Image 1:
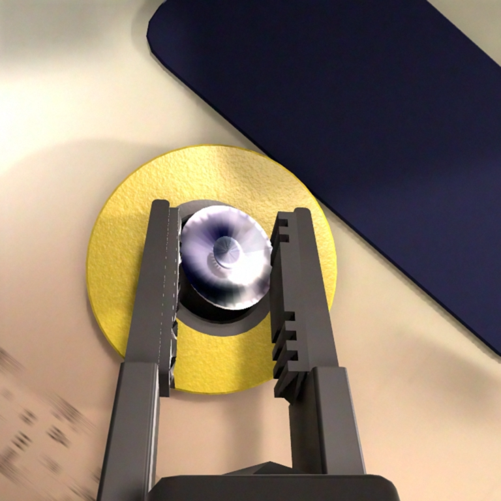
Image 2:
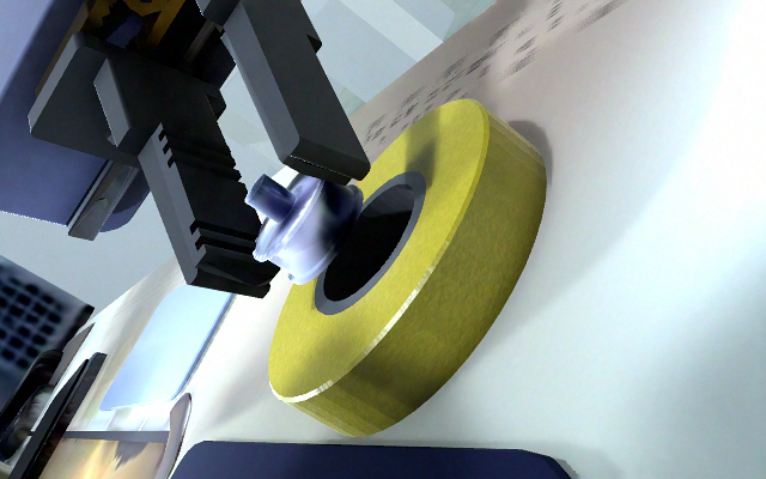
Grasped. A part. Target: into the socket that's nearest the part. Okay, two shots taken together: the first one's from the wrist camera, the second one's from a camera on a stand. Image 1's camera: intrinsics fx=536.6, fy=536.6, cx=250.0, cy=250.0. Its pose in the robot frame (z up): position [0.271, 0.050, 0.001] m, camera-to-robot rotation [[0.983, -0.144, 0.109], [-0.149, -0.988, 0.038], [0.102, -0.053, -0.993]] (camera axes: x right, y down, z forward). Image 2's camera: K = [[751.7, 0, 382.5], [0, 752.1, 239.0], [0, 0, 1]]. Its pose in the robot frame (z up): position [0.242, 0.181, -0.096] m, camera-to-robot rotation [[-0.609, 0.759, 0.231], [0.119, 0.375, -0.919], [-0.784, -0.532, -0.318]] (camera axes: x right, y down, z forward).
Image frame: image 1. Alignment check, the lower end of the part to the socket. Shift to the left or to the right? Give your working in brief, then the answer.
Leading end at (227, 261), socket at (214, 267)
Gap along the axis ≈ 7.1 mm
Pushed straight in, it lands at (225, 262)
Its miss has a component of 11.2 px to the right
Scale that way ≈ 3.86 px/mm
Offset = 11.2 / 3.86 = 2.9 mm
Answer: Left
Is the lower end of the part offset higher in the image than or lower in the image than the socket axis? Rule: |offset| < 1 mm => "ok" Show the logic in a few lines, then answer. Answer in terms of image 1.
Leading end at (227, 261), socket at (214, 267)
Gap along the axis ≈ 7.1 mm
Pushed straight in, it lands at (225, 262)
Its miss has a component of 5.2 px toward the top of the picture
Scale that way ≈ 3.86 px/mm
Offset = 5.2 / 3.86 = 1.3 mm
Answer: Higher
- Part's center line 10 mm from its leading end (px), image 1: (229, 259)
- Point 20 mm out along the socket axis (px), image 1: (217, 265)
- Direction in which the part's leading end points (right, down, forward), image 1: [-0.10, 0.08, 0.99]
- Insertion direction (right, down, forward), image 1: [-0.10, 0.05, 0.99]
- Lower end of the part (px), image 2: (326, 235)
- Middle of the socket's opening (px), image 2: (366, 241)
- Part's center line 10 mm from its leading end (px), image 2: (281, 206)
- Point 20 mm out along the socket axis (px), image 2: (277, 181)
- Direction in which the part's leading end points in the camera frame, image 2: [0.78, 0.52, 0.34]
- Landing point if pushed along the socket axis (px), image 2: (357, 255)
